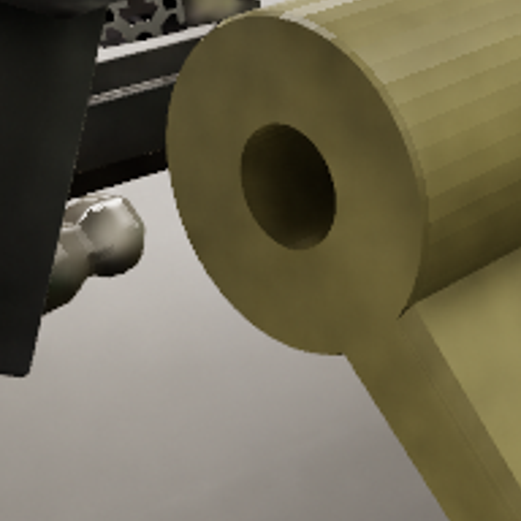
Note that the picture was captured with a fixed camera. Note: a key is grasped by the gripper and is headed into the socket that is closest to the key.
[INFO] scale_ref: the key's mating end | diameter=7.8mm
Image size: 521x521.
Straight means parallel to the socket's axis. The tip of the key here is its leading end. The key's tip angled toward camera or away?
toward
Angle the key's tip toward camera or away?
away
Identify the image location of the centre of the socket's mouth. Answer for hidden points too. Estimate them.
(287, 187)
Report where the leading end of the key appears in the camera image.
(126, 223)
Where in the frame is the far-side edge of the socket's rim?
(246, 203)
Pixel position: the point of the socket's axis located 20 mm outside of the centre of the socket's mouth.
(93, 267)
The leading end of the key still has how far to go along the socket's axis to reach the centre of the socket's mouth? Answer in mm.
15.9 mm
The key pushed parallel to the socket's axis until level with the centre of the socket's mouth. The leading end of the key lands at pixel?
(278, 163)
